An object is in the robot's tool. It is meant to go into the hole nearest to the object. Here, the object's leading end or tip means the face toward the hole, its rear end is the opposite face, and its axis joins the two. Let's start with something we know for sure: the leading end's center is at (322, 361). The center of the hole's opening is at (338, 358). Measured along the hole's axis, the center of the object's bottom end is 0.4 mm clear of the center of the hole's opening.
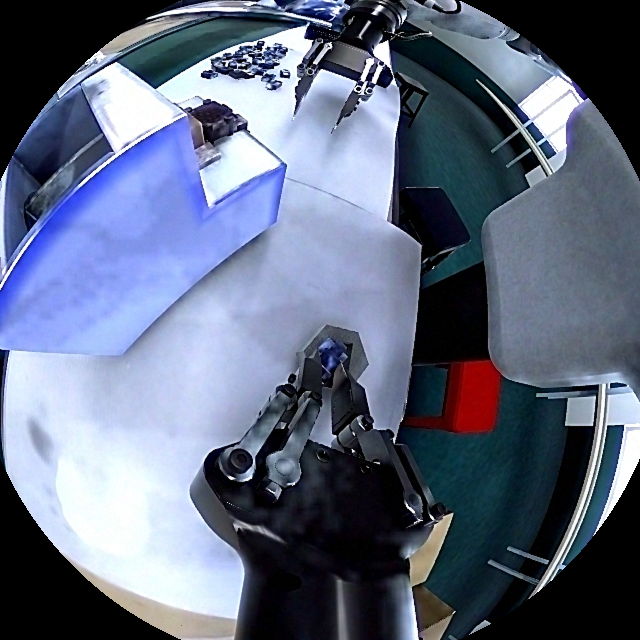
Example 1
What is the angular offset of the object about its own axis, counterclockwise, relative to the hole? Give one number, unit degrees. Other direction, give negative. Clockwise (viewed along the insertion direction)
-33
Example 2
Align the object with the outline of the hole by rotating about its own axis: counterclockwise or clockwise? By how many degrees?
counterclockwise, 33 deg
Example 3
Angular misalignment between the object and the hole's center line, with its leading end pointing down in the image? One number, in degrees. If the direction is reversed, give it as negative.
0
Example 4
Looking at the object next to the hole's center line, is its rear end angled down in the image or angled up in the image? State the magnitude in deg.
0 deg
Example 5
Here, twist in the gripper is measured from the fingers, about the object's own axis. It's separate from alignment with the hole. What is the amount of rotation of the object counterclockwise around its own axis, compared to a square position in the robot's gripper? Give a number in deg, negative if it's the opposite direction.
-17
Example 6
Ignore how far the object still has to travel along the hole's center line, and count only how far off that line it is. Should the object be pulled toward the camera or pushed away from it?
pushed
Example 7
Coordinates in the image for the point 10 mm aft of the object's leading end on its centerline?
(327, 360)
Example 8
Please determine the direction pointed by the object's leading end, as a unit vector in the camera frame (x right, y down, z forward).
[-0.32, 0.20, 0.93]
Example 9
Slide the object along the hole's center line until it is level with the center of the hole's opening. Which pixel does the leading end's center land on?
(322, 361)
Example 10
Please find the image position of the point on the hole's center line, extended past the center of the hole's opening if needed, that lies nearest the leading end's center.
(338, 358)
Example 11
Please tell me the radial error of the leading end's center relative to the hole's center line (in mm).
12 mm
